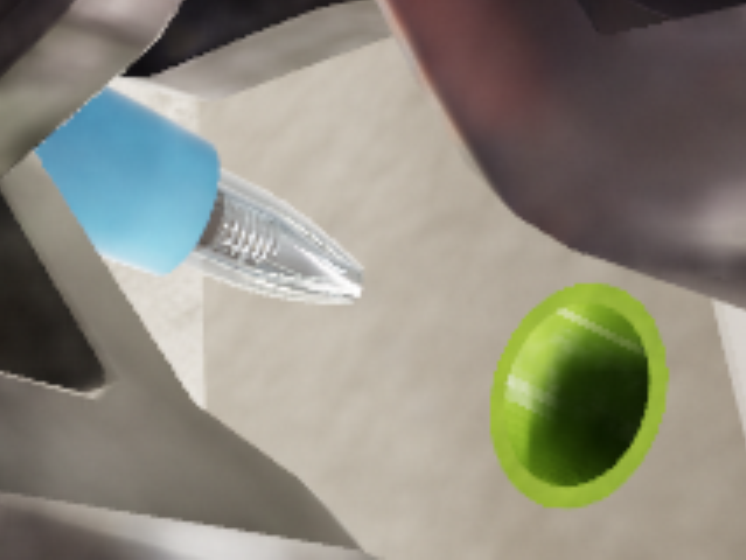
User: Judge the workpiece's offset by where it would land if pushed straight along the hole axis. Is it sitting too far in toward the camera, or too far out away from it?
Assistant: Too far in toward the camera
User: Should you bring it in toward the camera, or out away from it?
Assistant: Out away from it
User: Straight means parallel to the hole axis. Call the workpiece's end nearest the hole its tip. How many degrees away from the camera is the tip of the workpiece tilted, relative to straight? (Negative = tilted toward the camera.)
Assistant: -9°
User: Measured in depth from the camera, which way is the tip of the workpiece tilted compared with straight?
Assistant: Toward the camera
